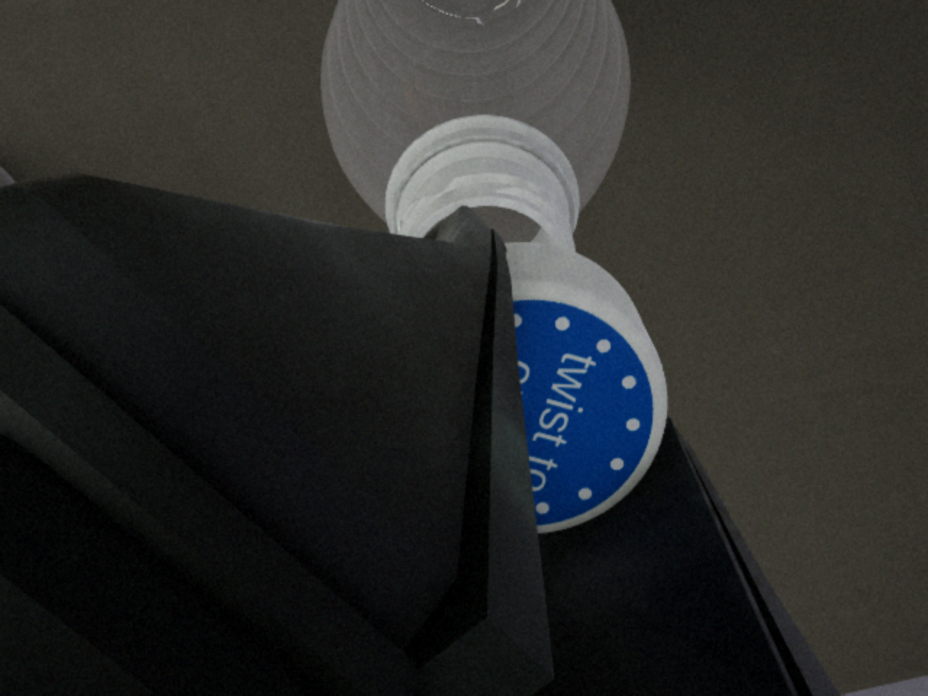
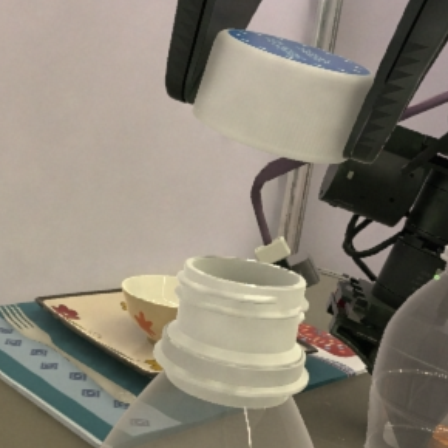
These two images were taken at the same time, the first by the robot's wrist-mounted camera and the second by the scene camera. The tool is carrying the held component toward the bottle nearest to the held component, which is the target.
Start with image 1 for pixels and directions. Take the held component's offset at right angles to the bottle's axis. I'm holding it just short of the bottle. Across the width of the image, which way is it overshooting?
To the right.
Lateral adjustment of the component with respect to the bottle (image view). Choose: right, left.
Left
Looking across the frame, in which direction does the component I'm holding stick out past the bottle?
To the right.
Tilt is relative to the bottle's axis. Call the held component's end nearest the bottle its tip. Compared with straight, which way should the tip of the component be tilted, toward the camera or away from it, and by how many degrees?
Toward the camera, 16°
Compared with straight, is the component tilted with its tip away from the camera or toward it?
It's tilted with its tip away from the camera.
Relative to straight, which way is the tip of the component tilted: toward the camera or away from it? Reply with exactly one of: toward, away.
away
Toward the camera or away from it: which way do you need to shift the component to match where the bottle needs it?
Away
